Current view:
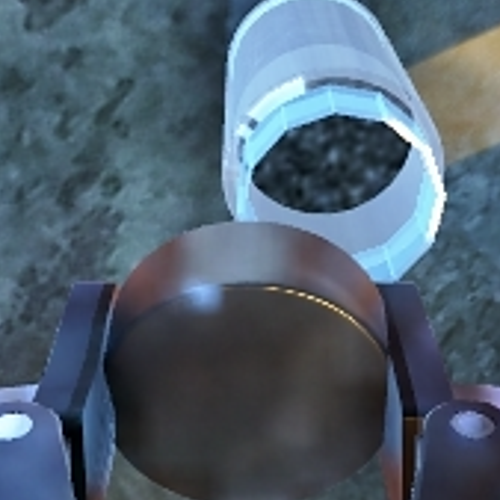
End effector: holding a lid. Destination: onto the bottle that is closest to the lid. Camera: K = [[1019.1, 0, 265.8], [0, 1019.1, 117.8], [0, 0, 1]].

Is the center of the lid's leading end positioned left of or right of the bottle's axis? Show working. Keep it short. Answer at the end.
Leading end at (249, 333), bottle at (340, 204)
Gap along the axis ≈ 26.9 mm
Pushed straight on, it lands at (248, 255)
Its miss has a component of 97.8 px left
Scale that way ≈ 5.59 px/mm
Offset = 97.8 / 5.59 = 17.5 mm
Answer: Left

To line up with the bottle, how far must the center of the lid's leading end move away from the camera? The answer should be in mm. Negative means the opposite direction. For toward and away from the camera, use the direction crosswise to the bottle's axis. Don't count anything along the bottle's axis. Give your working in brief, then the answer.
Leading end at (249, 333), bottle at (340, 204)
Gap along the axis ≈ 26.9 mm
Pushed straight on, it lands at (248, 255)
Its miss has a component of 40.0 px away from the camera
Scale that way ≈ 5.08 px/mm
Offset = 40.0 / 5.08 = 7.9 mm
Answer: -7.9

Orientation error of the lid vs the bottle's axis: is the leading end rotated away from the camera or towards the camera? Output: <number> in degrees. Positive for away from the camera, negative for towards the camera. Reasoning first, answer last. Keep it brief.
If it were straight, the lid would be seen about 31° from end-on
It's seen about 40° from end-on
Its back end leans 40 - 31 = 9° away from the camera, so its leading end points towards the camera
Answer: -9

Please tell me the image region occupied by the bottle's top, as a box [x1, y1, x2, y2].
[237, 106, 442, 296]

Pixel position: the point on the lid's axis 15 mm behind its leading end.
(248, 402)

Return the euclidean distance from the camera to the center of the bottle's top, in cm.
18.2 cm
